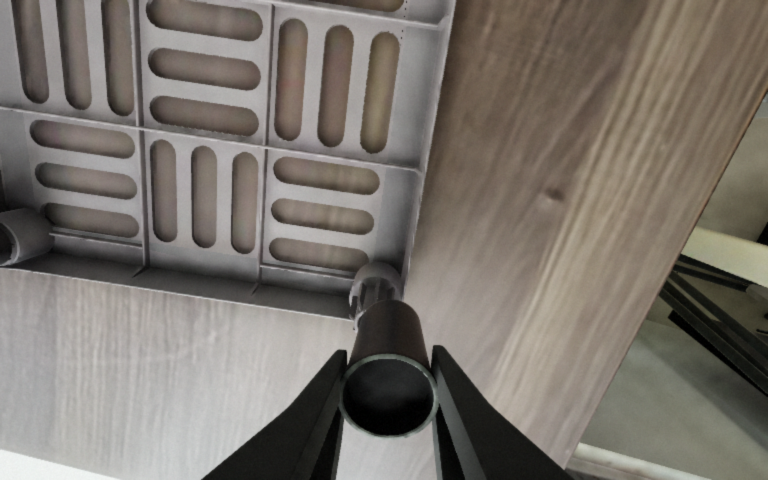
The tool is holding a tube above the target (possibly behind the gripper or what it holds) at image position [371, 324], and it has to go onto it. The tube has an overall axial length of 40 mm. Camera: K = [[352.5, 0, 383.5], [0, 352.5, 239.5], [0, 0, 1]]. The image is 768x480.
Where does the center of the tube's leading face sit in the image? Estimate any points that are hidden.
(390, 325)
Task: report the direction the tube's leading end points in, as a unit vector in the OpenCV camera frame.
[0.03, -0.27, 0.96]
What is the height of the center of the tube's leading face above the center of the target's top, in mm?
4.8
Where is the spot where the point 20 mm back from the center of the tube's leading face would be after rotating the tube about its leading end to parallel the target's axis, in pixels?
(388, 356)
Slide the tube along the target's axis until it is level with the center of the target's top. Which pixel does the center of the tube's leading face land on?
(390, 318)
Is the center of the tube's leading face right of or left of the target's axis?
right
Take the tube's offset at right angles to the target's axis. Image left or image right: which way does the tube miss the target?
Image right
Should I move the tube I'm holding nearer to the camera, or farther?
I should move it farther.
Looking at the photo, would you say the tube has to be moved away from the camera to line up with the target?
Yes
